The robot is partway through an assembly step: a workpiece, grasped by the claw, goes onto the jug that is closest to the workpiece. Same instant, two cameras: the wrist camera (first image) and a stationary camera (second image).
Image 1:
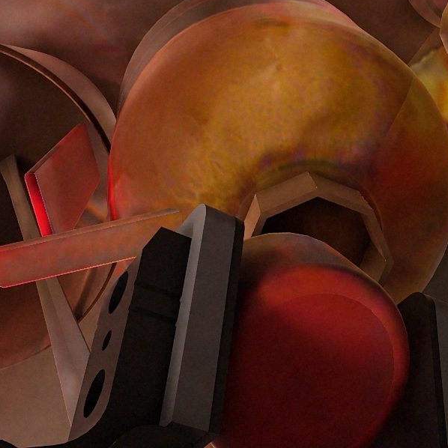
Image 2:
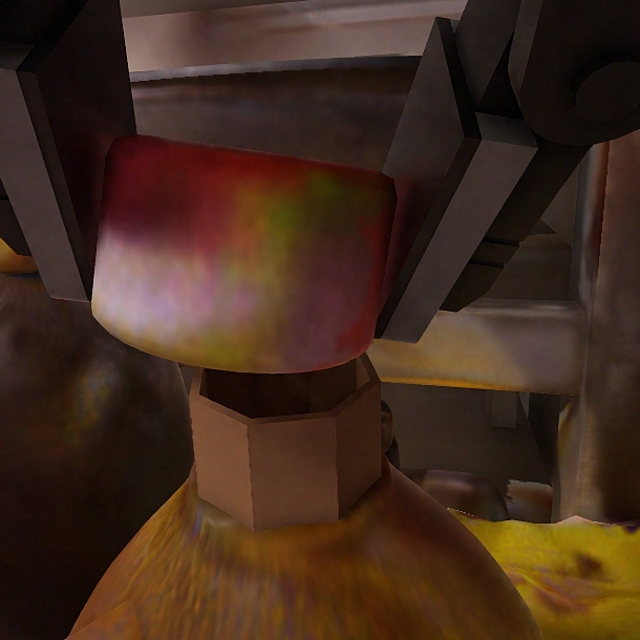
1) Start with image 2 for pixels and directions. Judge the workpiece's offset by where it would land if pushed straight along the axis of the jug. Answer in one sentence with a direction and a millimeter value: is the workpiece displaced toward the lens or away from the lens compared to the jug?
It is displaced 10 mm toward the lens.

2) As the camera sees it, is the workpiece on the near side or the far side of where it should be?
the near side

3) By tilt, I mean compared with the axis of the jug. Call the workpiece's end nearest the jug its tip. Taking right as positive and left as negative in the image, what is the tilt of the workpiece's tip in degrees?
-12°

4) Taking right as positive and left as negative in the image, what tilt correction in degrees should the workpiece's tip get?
12°

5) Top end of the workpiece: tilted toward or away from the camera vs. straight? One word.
away

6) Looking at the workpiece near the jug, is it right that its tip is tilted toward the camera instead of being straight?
Yes

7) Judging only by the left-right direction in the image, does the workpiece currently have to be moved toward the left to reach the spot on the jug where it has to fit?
No
